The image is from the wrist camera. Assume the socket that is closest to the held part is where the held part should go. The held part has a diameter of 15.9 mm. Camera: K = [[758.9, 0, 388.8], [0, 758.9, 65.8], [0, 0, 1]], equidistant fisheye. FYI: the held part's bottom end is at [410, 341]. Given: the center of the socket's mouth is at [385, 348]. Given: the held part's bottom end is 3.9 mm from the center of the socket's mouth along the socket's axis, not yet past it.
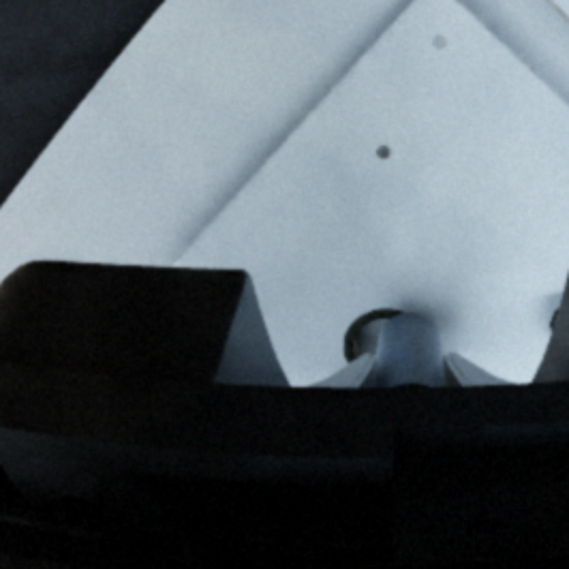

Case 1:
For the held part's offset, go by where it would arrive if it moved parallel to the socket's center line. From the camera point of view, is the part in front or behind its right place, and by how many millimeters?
In front, 4.1 mm
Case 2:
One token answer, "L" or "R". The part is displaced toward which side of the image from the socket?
R
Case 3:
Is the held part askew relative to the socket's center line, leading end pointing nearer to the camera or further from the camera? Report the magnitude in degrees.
further, 6 degrees
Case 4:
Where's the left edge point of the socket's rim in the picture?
[352, 346]
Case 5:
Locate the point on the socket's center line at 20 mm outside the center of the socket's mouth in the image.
[383, 383]
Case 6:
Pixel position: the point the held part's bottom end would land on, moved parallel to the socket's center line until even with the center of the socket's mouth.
[410, 335]
